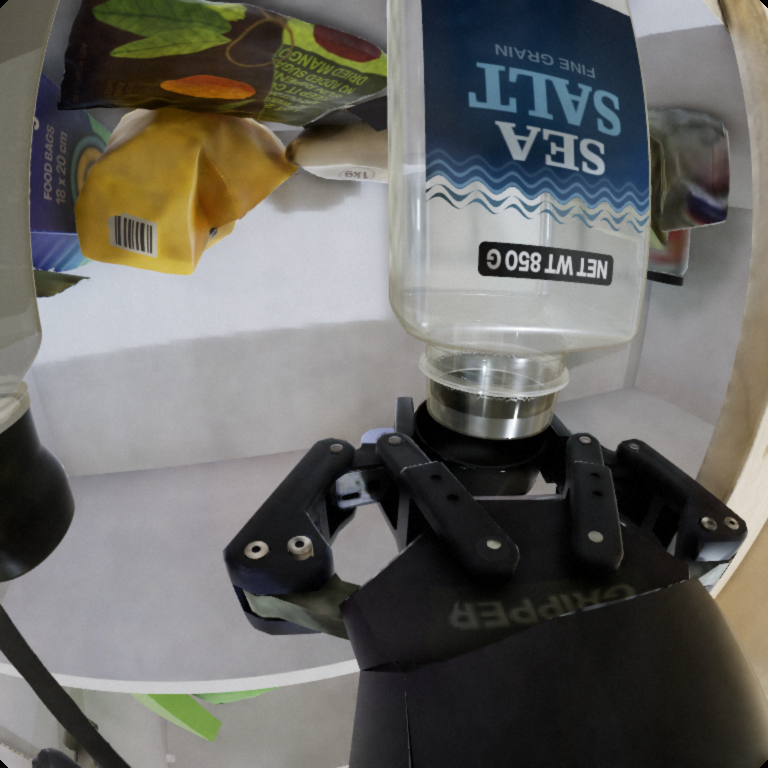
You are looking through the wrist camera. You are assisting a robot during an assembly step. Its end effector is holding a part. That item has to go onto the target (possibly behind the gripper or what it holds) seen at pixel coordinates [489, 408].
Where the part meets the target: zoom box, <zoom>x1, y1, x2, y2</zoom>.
<zoom>320, 250, 580, 510</zoom>
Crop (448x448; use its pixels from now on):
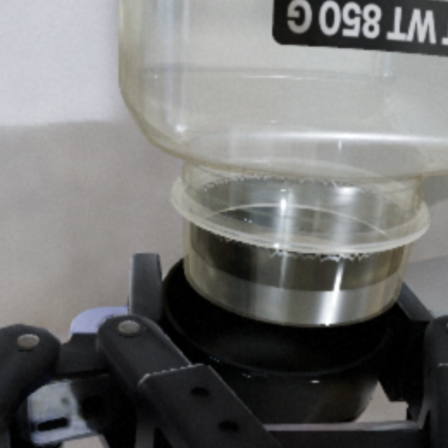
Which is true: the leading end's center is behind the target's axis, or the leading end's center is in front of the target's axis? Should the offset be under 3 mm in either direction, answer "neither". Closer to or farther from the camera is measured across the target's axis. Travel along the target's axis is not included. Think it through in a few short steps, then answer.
Leading end at (278, 297), target at (292, 272)
Gap along the axis ≈ 6.7 mm
Pushed straight on, it lands at (281, 270)
Its miss has a component of 0.3 px away from the viewer
Scale that way ≈ 1.89 px/mm
Offset = 0.3 / 1.89 = 0.2 mm
Answer: neither
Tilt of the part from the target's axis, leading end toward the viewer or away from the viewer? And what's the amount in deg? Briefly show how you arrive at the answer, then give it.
Leading end at (278, 297)
20 mm back along its center line: (266, 364)
If it were straight, that would be at (268, 370)
The difference has a component of 5.1 px away from the viewer
At about 2.26 px/mm, that's 5.1 / 2.26 = 2.3 mm
Its tail end leans asin(2.3 / 20) = 7° that way, so its leading end points toward the viewer
Answer: toward, 7 degrees
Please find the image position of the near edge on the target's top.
(286, 326)
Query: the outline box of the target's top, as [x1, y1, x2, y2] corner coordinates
[183, 231, 399, 328]
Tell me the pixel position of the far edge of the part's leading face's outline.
(286, 240)
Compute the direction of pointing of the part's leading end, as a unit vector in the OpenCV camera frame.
[0.00, -0.88, -0.48]
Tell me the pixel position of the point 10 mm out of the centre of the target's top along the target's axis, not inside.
(287, 311)
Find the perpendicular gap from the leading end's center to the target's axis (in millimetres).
2.5 mm
